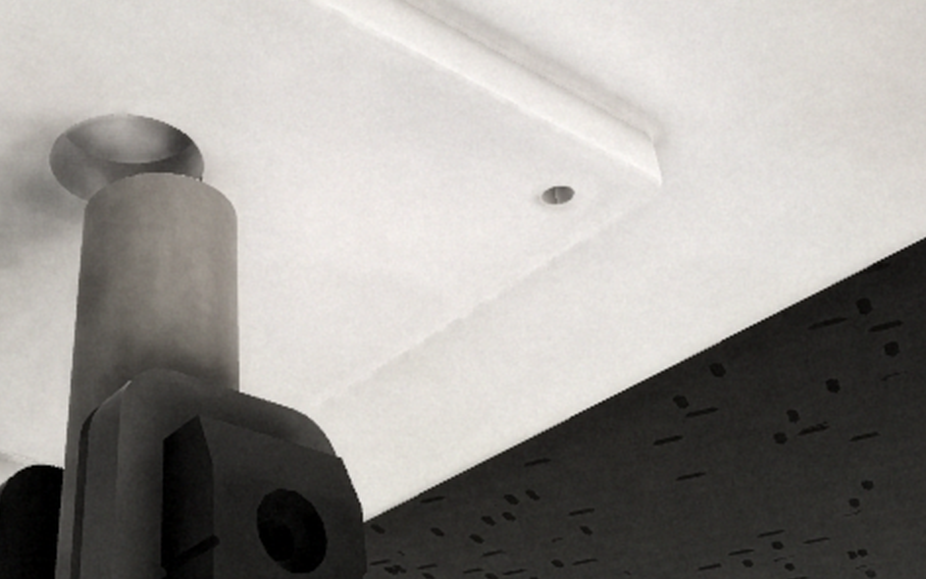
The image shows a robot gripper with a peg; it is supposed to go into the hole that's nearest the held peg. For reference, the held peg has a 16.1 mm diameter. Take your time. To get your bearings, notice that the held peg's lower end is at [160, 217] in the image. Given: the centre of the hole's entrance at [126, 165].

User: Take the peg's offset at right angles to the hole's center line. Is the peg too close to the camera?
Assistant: Yes.
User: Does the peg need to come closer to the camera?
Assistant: No.
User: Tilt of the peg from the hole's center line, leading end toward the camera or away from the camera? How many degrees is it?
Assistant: 0 degrees
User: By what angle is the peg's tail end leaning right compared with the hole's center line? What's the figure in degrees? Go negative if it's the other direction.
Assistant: 0
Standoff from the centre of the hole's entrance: 0.011 m
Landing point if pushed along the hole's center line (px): [163, 139]
